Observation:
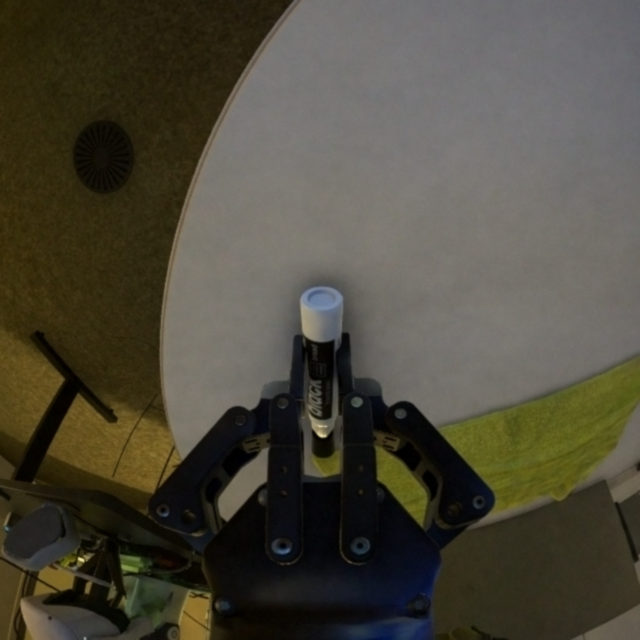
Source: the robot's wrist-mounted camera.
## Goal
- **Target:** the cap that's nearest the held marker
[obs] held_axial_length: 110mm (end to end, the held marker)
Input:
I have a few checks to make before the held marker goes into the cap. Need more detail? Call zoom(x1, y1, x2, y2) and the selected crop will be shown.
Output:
zoom(250, 370, 350, 470)
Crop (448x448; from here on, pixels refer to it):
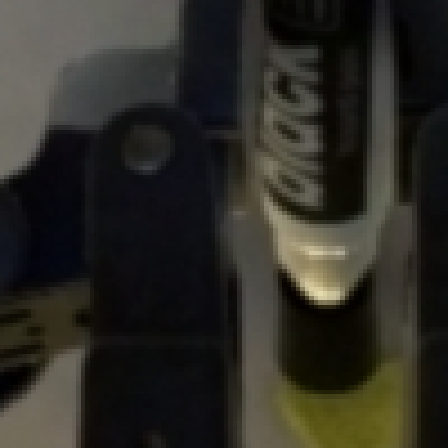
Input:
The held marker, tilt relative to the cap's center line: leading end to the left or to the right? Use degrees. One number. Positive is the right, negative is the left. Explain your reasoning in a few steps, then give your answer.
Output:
Leading end at (326, 278)
50 mm back along its center line: (325, 72)
If it were straight, that would be at (316, 60)
The difference has a component of 7.8 px to the right
At about 8.08 px/mm, that's 7.8 / 8.08 = 1.0 mm
Its back end leans asin(1.0 / 50) = 1° that way, so its leading end points to the left
So: -1
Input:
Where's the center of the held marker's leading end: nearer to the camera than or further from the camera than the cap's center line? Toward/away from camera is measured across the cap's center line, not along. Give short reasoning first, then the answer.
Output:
Leading end at (326, 278), cap at (325, 276)
Gap along the axis ≈ 5.7 mm
Pushed straight in, it lands at (327, 298)
Its miss has a component of 22.0 px nearer to the camera
Scale that way ≈ 5.4 px/mm
Offset = 22.0 / 5.4 = 4.1 mm
So: nearer
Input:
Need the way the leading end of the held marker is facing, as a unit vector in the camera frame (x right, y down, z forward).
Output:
[0.01, 0.77, 0.64]
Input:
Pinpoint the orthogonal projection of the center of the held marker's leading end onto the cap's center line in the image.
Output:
(324, 256)
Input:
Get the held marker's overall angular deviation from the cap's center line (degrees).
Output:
3
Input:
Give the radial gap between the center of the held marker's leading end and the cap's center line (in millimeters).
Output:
4.1
